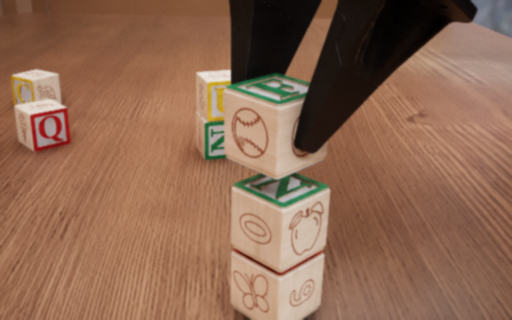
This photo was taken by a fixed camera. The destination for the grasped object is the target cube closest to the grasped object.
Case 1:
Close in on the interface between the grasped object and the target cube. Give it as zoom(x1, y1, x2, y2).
zoom(190, 40, 410, 260)
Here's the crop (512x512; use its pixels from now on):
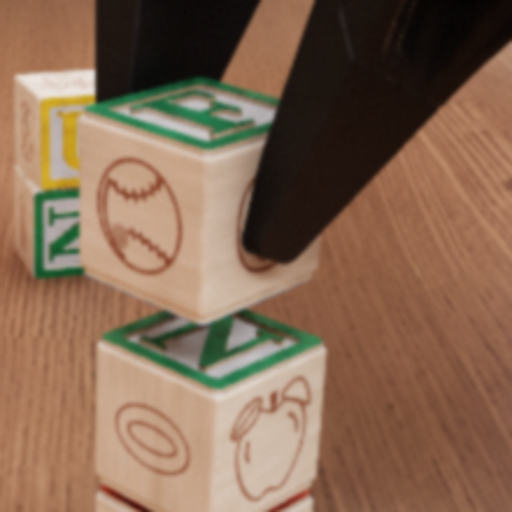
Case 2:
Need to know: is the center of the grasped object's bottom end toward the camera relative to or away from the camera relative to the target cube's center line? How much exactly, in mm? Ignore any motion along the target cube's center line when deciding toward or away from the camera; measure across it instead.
2 mm toward
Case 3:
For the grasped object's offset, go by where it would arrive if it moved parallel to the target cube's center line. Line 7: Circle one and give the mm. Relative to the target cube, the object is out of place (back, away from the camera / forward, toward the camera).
Forward, toward the camera, 2 mm
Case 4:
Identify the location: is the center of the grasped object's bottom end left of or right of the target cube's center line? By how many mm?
3 mm left
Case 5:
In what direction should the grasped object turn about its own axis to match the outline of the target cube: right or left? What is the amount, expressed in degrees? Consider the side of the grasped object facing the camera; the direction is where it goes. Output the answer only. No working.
1 degree right
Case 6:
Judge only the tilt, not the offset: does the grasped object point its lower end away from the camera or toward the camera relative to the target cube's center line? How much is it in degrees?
2 degrees away
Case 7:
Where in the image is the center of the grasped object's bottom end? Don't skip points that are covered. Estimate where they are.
[198, 275]
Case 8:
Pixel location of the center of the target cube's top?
[212, 337]
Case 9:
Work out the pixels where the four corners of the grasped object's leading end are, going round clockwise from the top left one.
[79, 273], [195, 231], [317, 277], [201, 327]
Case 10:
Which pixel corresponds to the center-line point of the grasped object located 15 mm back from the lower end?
[201, 193]
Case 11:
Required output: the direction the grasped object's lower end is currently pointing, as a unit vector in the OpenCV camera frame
[-0.02, 0.91, 0.40]
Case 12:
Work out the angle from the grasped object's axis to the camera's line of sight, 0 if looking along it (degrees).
66
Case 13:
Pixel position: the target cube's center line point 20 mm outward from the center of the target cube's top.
[216, 232]
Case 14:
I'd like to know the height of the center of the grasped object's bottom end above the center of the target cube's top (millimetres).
13
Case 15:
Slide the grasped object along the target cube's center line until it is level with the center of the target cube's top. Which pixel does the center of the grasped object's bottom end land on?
[195, 342]
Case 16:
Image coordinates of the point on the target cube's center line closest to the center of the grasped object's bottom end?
[215, 271]
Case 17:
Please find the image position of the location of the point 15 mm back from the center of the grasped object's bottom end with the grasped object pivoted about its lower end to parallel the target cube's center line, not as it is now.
[201, 193]
